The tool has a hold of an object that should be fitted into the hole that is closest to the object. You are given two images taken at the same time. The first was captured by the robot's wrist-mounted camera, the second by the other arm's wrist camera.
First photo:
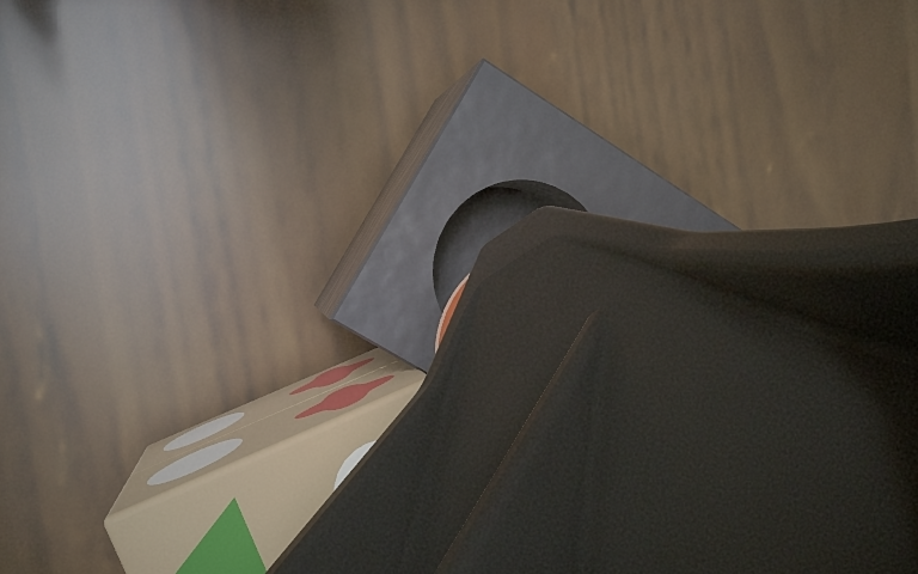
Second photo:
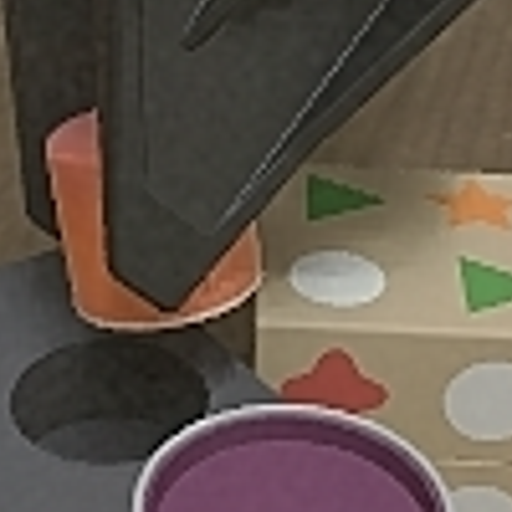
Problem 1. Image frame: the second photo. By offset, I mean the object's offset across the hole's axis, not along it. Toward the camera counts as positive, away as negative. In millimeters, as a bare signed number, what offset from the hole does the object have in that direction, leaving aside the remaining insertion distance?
-7.0

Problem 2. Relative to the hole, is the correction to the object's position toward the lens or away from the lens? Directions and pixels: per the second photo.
Toward the lens

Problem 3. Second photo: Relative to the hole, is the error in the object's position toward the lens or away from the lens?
Away from the lens

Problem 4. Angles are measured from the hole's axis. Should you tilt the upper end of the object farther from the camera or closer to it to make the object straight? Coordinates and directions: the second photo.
closer

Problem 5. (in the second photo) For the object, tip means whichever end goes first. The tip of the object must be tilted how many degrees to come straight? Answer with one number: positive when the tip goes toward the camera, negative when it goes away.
-10.7°

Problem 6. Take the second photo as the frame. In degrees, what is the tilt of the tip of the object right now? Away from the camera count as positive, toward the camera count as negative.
-10.7°

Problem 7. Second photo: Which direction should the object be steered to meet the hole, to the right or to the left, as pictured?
It should be steered to the left.

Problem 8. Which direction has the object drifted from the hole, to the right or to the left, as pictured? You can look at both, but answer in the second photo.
It has drifted to the right.

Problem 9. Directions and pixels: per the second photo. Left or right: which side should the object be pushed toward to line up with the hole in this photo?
left

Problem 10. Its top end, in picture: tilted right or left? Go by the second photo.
left
